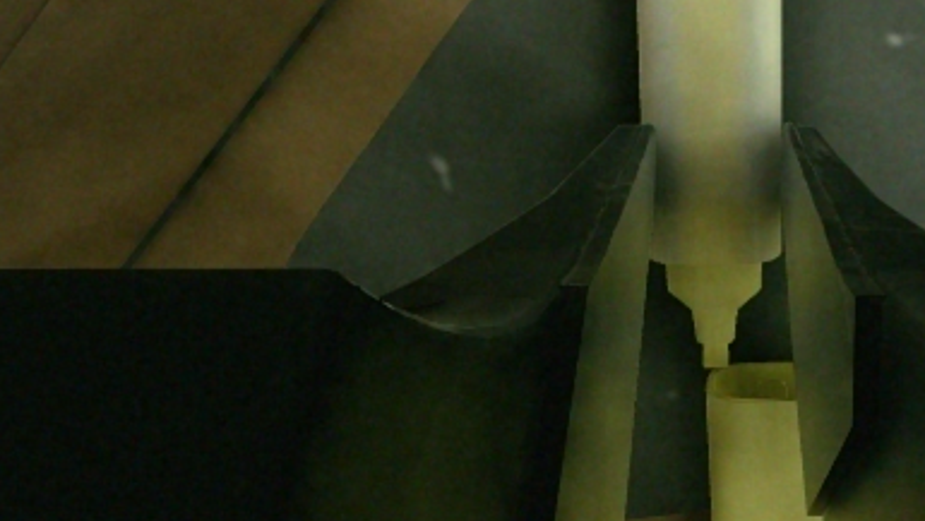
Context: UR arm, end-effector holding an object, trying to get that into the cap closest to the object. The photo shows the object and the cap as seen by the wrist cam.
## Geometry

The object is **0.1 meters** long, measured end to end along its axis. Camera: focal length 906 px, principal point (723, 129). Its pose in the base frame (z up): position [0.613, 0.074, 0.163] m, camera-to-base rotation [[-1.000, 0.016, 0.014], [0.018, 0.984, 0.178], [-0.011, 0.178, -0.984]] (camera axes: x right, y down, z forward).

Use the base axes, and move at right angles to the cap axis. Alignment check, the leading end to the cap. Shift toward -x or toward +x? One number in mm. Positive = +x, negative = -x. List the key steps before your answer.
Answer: Move to the right ≈ 10.1 mm, along [-1.00, -0.01, 0.00]
Move away from the viewer ≈ -1.8 mm, along [0.00, 0.00, -1.00]
x: 10.1 × -1.0 + -1.8 × 0.0 = -10.1 mm
So: -10.1
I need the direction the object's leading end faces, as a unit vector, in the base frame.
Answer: [0.01, 1.00, -0.07]
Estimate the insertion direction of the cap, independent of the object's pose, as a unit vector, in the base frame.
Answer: [-0.01, 1.00, 0.00]
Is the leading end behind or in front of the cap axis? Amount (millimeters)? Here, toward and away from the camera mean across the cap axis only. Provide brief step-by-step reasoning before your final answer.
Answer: Leading end at (715, 366), cap at (771, 380)
Gap along the axis ≈ 2.2 mm
Pushed straight in, it lands at (716, 377)
Its miss has a component of 4.5 px away from the viewer
Scale that way ≈ 2.48 px/mm
Offset = 4.5 / 2.48 = 1.8 mm
So: Behind, 1.8 mm
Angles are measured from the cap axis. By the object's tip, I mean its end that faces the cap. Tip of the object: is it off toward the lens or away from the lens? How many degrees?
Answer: Away from the lens, 4°
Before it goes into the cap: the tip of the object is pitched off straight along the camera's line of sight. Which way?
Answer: Away from the lens
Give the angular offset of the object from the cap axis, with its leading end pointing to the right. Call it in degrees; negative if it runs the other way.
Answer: -1
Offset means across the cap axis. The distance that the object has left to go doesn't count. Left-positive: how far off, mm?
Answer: 10.1 mm
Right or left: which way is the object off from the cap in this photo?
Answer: It's off to the left.
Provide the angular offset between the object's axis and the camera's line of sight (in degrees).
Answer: 61 degrees
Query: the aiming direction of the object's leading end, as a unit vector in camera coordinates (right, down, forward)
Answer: [0.01, 0.97, 0.25]
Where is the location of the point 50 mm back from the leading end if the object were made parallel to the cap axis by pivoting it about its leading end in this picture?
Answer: (706, 93)
